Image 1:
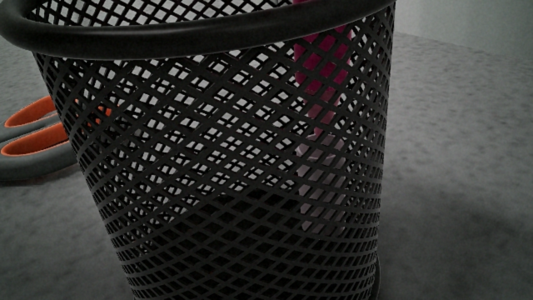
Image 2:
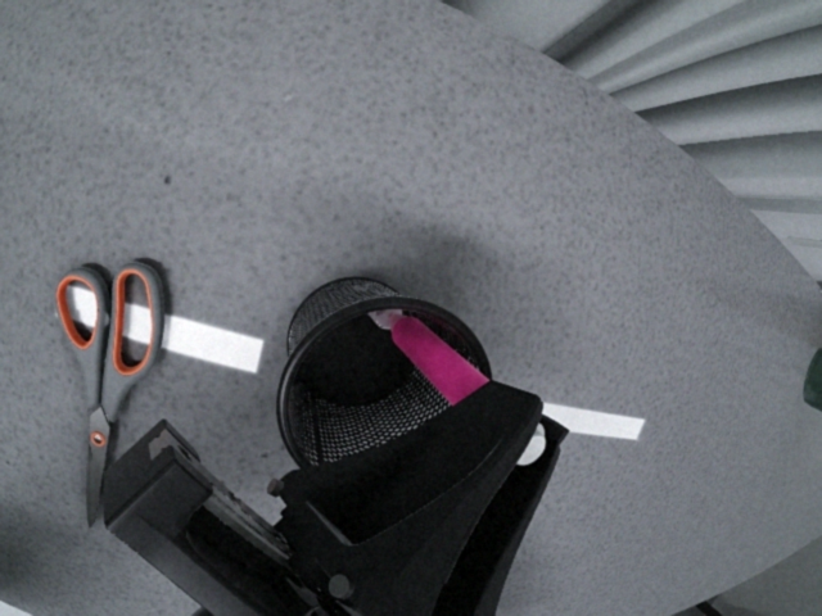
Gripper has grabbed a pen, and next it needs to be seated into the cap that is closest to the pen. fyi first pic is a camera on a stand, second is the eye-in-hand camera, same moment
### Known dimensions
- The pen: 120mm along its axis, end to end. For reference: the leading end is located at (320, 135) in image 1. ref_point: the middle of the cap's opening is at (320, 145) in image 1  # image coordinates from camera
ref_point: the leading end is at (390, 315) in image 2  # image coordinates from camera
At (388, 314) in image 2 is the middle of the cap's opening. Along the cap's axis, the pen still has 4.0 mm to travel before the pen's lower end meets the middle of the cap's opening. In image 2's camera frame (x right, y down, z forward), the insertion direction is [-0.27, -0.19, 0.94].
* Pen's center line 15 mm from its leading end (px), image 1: (321, 97)
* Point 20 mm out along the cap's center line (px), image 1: (318, 90)
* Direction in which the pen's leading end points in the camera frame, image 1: [0.07, 0.73, 0.68]
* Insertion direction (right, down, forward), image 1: [0.10, 0.84, 0.53]
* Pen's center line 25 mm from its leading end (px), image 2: (408, 333)
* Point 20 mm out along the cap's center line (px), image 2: (398, 323)
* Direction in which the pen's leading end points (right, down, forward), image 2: [-0.38, -0.32, 0.87]
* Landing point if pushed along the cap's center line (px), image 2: (388, 314)
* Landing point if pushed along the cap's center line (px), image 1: (320, 145)

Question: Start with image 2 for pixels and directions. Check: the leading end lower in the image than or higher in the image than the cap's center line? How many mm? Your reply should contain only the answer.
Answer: 0.2 mm higher

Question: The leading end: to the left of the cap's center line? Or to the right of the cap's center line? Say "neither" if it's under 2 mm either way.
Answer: neither

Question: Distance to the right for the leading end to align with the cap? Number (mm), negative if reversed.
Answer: 0.0

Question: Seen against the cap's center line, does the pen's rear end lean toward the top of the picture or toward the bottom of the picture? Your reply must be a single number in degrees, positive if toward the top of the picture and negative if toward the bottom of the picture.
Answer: -8

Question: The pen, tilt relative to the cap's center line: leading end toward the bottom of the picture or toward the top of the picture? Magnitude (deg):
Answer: 8° up
